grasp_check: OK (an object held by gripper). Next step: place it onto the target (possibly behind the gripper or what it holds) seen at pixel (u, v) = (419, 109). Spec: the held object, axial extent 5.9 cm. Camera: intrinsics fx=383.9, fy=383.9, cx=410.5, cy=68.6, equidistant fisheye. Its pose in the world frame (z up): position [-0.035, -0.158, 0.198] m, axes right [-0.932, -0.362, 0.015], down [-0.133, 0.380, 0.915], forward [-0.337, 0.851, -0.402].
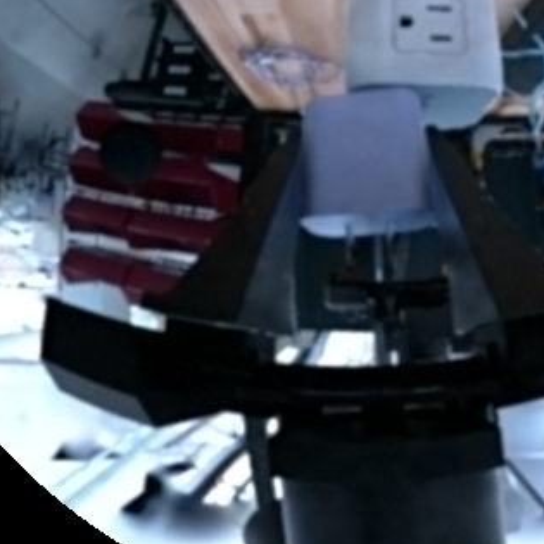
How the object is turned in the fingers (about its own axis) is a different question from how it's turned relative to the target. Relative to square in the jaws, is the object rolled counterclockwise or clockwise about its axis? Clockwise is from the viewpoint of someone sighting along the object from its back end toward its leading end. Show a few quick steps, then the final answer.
Across its leading end, its midline runs from (309, 117) to (419, 105)
Square in the fingers, that would run from (307, 113) to (419, 109)
So it's rolled about 7° counterclockwise
Answer: counterclockwise
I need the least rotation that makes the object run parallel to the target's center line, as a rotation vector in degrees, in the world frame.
[-15, 0, 0]
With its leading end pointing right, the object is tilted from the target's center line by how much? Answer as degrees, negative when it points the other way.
-4
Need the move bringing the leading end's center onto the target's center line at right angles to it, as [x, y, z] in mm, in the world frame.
[-25.9, 8.2, 0.0]
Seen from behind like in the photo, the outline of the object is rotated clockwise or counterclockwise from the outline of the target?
counterclockwise
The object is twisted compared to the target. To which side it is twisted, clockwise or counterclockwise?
Counterclockwise
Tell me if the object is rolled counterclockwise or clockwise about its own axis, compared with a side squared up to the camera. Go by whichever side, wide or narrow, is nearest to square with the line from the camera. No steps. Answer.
counterclockwise
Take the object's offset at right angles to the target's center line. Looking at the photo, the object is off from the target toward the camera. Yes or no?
Yes
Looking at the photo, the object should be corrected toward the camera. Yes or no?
No
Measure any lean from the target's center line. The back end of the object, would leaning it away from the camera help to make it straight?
Yes
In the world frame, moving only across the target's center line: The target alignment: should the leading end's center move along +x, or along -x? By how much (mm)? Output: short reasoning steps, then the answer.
Move right ≈ 21.9 mm, along [-0.95, -0.32, 0.00]
Move to the far side ≈ 16.1 mm, along [-0.32, 0.95, 0.00]
x: 21.9 × -0.95 + 16.1 × -0.32 = -26.0 mm
Answer: 26.0 mm -x
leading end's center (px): (363, 111)
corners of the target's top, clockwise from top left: (342, 80), (512, 84), (471, 128), (350, 126)
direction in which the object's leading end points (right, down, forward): [-0.10, -0.79, 0.61]
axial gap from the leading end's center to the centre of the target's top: 6.0 mm
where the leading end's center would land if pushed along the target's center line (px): (363, 96)
